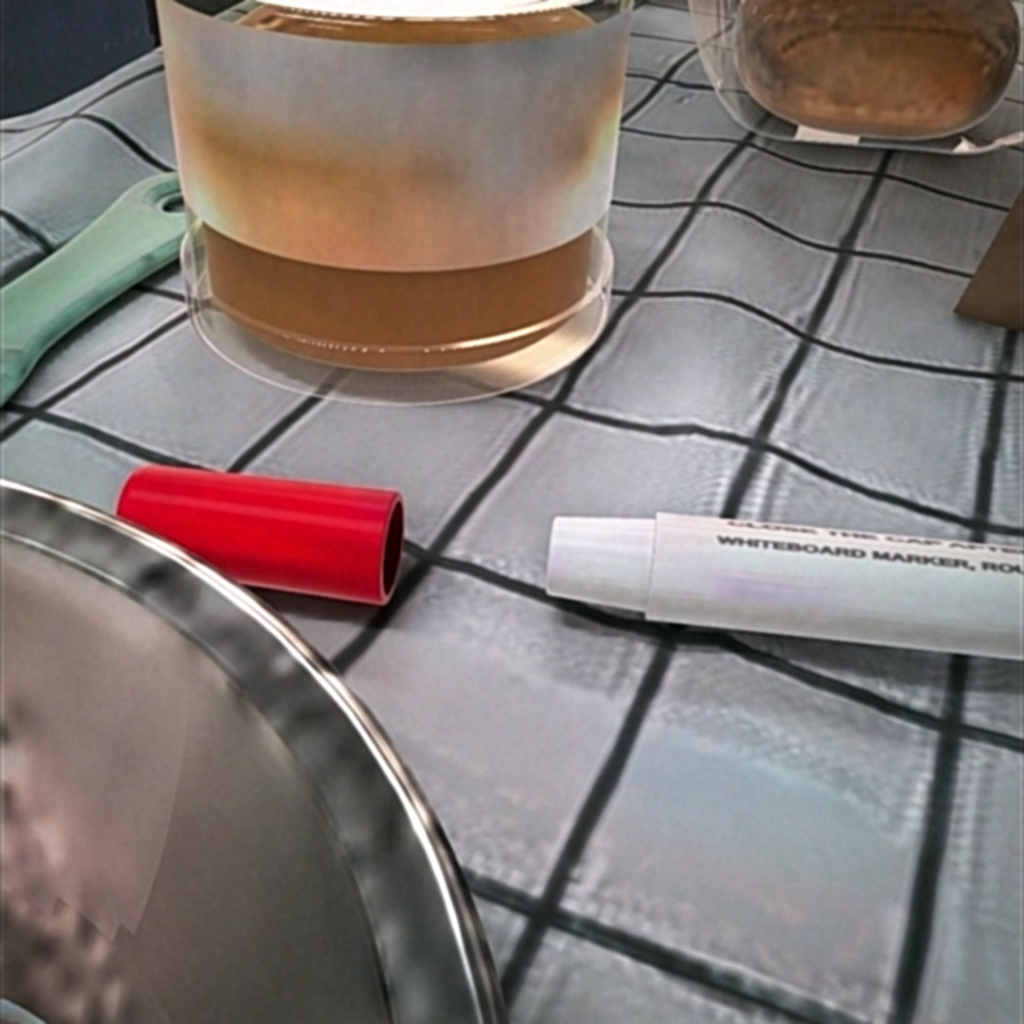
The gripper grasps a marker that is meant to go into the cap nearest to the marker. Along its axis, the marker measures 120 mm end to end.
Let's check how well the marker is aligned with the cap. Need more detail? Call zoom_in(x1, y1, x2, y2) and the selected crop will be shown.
zoom_in(300, 210, 900, 810)
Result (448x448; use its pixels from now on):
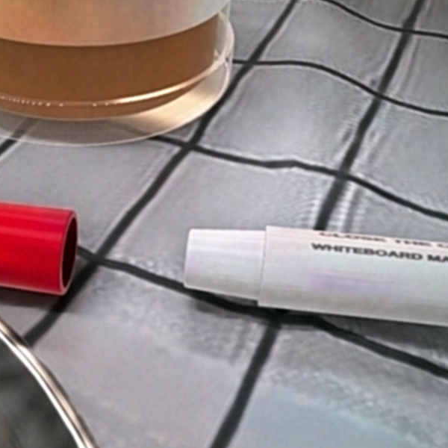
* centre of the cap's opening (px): (69, 252)
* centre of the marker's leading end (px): (187, 257)
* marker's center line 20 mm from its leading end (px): (294, 268)
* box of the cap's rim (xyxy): [61, 217, 77, 287]
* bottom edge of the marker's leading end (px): (184, 287)
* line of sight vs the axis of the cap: 80 degrees
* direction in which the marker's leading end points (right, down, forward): [-0.99, -0.10, 0.11]
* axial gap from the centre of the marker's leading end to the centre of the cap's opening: 21.9 mm
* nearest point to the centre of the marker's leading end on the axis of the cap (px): (185, 267)
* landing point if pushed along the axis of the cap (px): (72, 243)
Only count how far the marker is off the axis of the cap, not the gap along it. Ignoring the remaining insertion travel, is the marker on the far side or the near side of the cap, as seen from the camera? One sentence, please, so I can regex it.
It is on the far side.
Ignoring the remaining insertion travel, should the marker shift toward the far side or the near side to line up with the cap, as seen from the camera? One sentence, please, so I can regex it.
It should shift toward the near side.
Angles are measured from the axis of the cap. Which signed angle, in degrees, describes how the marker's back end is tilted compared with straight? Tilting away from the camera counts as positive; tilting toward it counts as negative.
-2°
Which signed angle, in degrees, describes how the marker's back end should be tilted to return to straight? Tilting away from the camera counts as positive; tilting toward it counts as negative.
+2°
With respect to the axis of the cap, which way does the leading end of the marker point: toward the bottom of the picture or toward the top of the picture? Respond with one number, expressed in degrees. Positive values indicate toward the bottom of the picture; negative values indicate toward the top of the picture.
1
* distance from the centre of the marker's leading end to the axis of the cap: 2.7 mm
